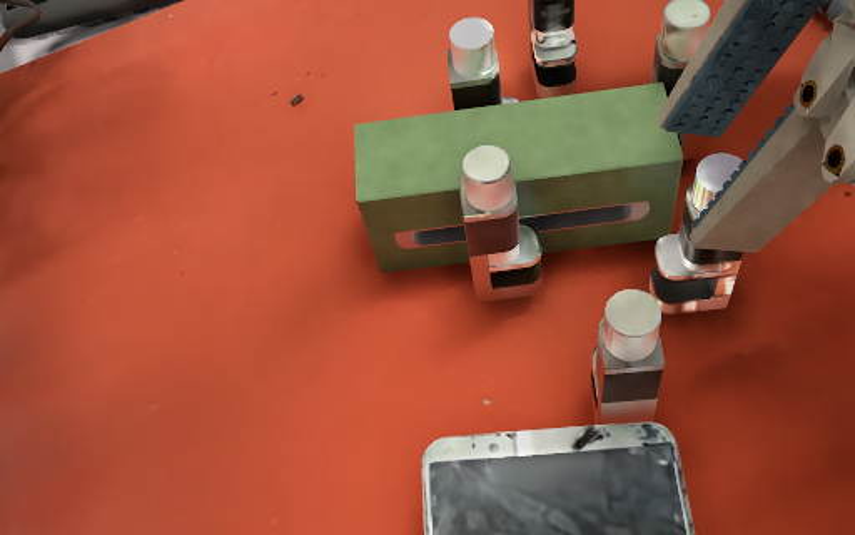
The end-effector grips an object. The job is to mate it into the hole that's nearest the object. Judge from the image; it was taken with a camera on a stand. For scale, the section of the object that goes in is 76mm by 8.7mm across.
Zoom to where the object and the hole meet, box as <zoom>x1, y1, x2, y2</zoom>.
<zoom>260, 35, 760, 535</zoom>
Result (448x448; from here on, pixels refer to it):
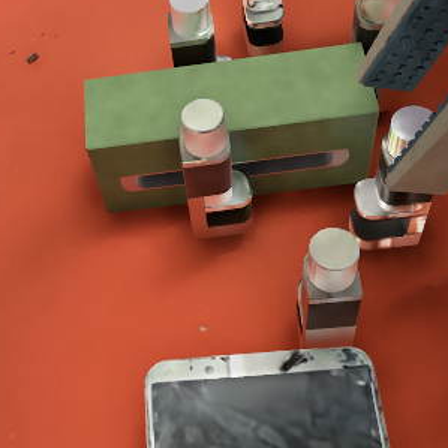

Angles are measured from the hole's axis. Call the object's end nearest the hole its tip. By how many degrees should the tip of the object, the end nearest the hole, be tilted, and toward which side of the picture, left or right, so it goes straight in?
2° to the left

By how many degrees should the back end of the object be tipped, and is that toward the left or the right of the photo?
2°, toward the right.

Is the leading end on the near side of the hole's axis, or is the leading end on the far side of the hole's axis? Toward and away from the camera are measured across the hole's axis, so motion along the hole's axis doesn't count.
near side

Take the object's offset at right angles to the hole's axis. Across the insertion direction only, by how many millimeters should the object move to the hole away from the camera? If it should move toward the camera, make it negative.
+2.7 mm

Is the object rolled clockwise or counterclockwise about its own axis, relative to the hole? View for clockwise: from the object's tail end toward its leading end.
clockwise

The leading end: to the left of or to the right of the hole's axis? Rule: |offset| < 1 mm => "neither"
left
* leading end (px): (256, 356)
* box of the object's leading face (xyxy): [155, 344, 357, 366]
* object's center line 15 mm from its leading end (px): (261, 399)
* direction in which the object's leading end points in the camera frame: [-0.04, -0.85, 0.53]
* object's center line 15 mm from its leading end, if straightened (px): (262, 399)
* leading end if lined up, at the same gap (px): (261, 358)
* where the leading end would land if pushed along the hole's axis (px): (230, 167)
